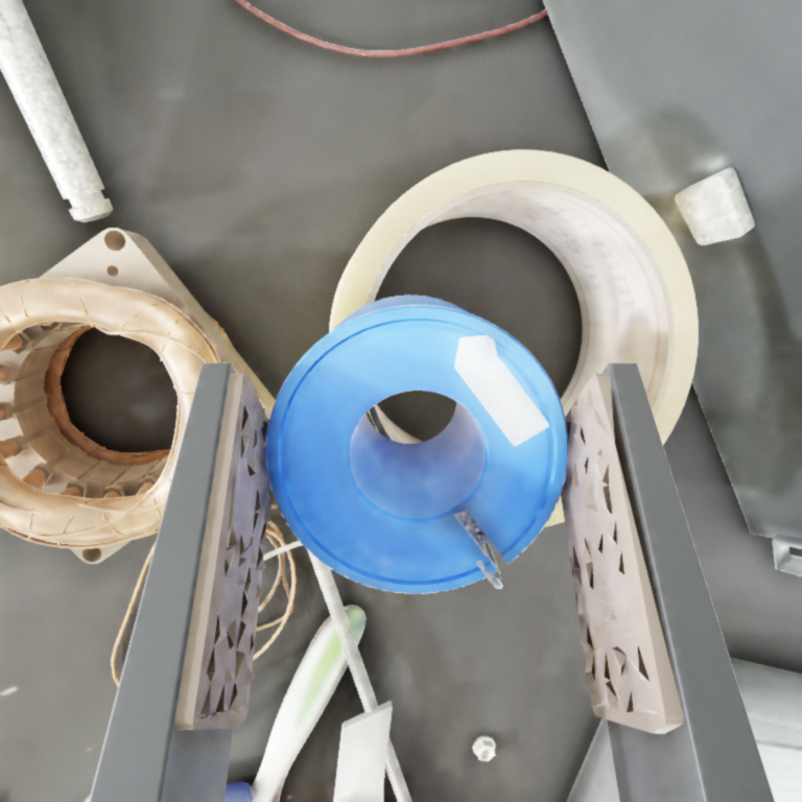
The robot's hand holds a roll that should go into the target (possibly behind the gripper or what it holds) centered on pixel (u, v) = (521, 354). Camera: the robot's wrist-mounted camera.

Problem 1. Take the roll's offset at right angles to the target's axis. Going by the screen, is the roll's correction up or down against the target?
The correction is up on the screen.
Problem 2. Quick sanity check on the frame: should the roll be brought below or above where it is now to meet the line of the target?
Above
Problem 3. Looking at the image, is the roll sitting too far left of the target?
Yes
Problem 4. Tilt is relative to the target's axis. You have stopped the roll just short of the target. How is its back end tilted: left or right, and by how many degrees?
Left, 6°
